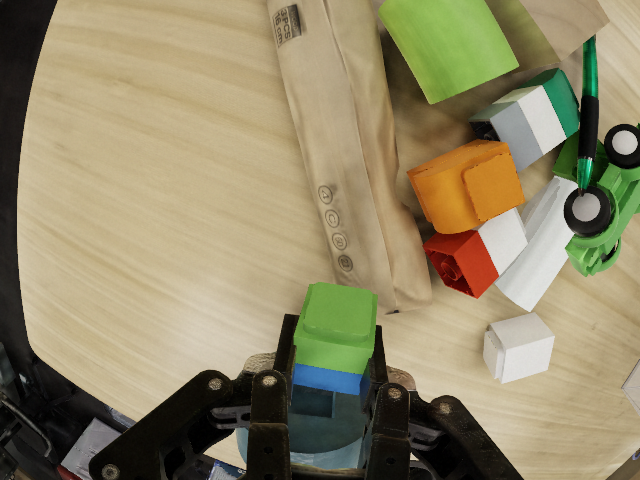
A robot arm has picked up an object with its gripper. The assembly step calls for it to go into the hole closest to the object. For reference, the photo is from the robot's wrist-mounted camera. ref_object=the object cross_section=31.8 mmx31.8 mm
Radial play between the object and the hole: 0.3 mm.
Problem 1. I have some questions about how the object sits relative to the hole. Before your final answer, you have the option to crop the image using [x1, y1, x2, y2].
[200, 190, 450, 440]
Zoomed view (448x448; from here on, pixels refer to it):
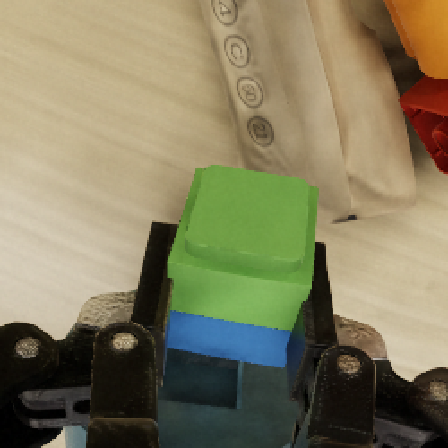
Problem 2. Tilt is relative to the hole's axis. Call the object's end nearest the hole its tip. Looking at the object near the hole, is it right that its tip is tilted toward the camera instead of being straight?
No
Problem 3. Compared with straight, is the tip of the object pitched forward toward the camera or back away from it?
The tip is pitched back away from the camera.
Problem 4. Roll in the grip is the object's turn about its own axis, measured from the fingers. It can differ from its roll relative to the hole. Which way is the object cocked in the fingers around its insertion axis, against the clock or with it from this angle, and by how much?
With the clock, 5°
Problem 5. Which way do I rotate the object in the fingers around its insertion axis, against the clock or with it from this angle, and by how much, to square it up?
Against the clock, 5°
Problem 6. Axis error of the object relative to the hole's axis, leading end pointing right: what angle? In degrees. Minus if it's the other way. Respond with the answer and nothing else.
0
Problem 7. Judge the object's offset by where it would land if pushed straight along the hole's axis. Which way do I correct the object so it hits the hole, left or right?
left
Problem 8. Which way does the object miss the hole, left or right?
right
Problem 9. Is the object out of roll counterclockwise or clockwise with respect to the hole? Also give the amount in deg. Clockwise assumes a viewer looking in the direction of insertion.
5 degrees clockwise
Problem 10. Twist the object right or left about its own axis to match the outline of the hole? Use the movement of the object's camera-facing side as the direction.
Right
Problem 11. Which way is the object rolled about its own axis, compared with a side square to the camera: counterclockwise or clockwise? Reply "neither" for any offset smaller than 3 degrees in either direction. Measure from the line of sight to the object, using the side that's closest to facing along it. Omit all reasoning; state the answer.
neither
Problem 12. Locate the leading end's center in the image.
(234, 311)
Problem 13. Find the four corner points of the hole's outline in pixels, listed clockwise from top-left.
(145, 322), (244, 334), (240, 408), (127, 394)
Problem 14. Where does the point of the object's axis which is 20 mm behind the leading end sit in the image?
(241, 269)
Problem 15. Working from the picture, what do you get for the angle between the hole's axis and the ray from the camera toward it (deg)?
44
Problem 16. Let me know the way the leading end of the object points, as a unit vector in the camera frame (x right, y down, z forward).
[-0.06, 0.82, 0.58]
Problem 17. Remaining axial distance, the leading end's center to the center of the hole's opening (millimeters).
23 mm
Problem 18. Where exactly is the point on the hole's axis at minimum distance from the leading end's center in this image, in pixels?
(195, 308)
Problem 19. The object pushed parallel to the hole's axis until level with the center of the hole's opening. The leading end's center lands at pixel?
(226, 366)
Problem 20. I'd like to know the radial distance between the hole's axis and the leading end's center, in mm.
11
